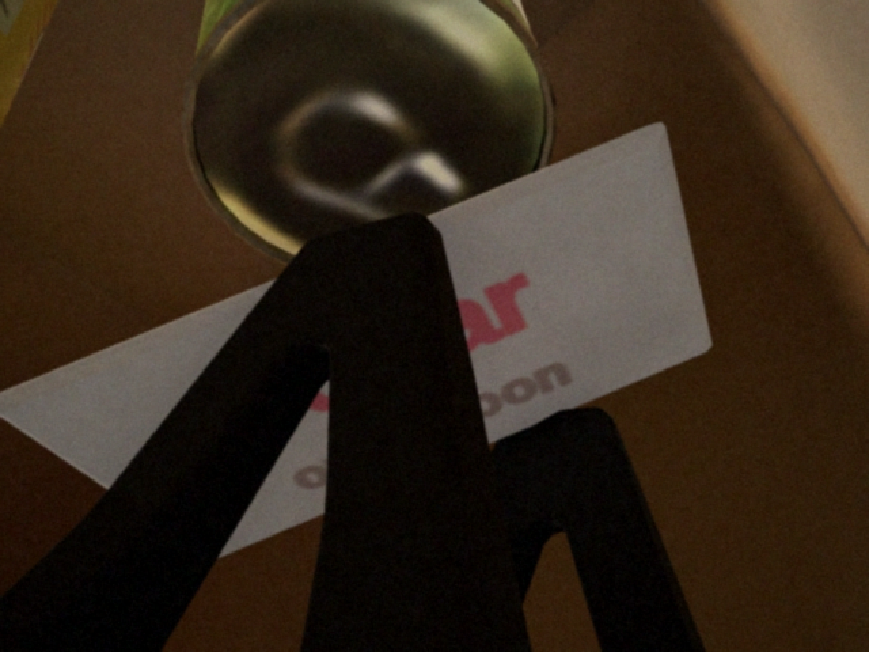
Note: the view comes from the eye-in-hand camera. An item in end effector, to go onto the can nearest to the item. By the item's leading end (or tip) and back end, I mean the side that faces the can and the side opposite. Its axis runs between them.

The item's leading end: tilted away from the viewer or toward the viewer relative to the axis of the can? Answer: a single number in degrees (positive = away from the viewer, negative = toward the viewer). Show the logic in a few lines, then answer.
If it were straight, the item would be seen about 48° from end-on
It's seen about 49° from end-on
Its back end leans 49 - 48 = 1° away from the viewer, so its leading end points toward the viewer
=> -1
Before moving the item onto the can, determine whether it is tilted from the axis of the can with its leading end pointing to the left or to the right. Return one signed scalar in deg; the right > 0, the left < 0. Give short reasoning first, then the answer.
Leading end at (389, 360)
10 mm back along its center line: (408, 425)
If it were straight, that would be at (394, 427)
The difference has a component of 13.7 px to the right
At about 9.05 px/mm, that's 13.7 / 9.05 = 1.5 mm
Its back end leans asin(1.5 / 10) = 9° that way, so its leading end points to the left
=> -9
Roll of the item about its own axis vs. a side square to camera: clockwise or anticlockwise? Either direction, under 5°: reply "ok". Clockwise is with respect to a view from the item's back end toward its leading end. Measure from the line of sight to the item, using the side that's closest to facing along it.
anticlockwise
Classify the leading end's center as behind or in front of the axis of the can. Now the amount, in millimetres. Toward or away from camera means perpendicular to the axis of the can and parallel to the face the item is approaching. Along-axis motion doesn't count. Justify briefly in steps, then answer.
Leading end at (389, 360), can at (373, 145)
Gap along the axis ≈ 43.8 mm
Pushed straight on, it lands at (372, 148)
Its miss has a component of 2.4 px away from the viewer
Scale that way ≈ 5.51 px/mm
Offset = 2.4 / 5.51 = 0.4 mm
=> behind, 0.4 mm
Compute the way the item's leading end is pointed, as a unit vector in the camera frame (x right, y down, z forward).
[-0.25, -0.70, 0.67]
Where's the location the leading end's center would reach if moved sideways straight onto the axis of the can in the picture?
(391, 357)
